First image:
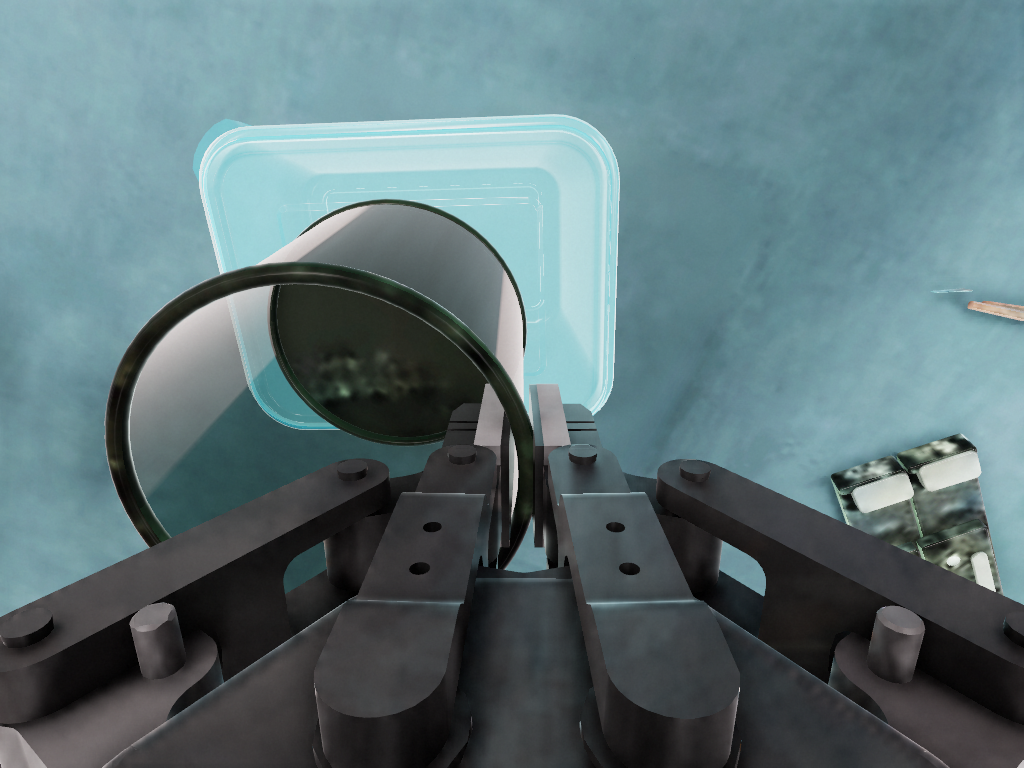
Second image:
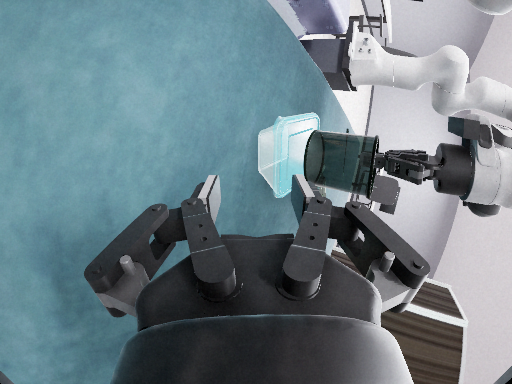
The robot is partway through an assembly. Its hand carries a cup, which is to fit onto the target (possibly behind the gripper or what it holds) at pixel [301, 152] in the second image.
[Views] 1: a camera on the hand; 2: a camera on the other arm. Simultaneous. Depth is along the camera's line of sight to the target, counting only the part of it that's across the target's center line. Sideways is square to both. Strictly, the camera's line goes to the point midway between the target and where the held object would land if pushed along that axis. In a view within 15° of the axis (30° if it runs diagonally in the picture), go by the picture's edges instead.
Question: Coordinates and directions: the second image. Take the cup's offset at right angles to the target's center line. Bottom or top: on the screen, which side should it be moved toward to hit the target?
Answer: top
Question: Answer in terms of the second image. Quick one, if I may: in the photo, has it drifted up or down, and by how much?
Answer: Down, 4.4 mm
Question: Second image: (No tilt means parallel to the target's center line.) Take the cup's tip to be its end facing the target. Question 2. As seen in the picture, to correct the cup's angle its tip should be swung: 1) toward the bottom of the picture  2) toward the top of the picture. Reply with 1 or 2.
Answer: 2
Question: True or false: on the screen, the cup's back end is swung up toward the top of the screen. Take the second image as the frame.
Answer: True
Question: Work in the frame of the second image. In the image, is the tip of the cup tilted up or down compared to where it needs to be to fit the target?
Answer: down
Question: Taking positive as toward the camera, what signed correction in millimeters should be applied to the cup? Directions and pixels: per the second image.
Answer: -1.0 mm
